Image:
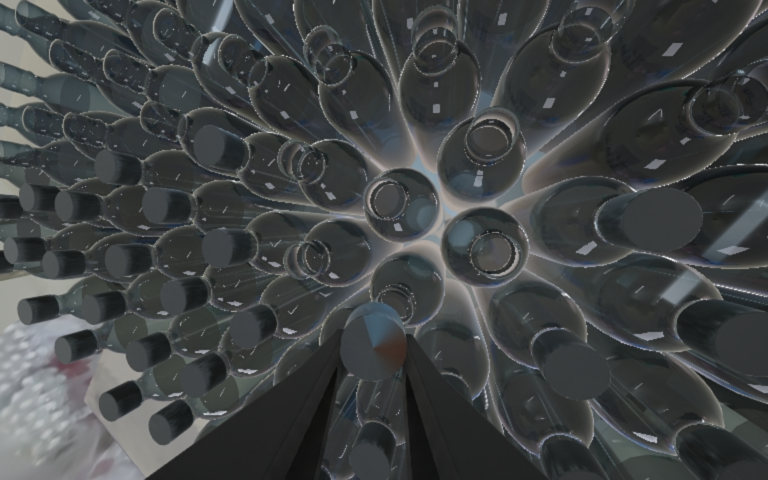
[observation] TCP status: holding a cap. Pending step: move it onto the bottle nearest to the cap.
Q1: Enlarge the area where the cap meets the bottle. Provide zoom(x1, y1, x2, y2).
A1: zoom(320, 250, 440, 370)
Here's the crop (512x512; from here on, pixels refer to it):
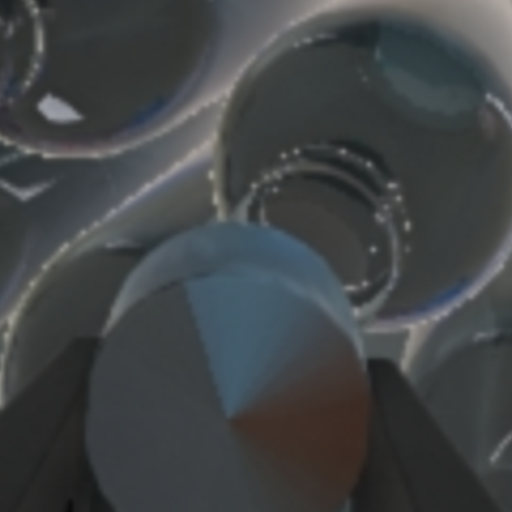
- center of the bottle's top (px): (298, 270)
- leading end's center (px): (232, 346)
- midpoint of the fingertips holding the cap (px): (229, 394)
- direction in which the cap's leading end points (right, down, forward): [-0.01, -0.02, 1.00]
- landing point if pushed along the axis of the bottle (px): (296, 253)

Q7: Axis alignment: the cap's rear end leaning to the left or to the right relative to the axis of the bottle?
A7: right

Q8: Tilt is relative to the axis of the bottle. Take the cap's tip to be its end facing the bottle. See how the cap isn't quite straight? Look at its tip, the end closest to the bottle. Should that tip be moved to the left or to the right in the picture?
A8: Right

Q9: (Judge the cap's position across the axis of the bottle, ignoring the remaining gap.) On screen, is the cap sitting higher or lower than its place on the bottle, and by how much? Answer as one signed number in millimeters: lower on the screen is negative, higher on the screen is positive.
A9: +2.4 mm

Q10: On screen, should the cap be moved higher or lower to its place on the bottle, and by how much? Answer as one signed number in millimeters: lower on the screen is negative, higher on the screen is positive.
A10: -2.4 mm

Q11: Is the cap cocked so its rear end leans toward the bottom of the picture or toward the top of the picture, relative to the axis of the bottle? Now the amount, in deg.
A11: up, 2 deg
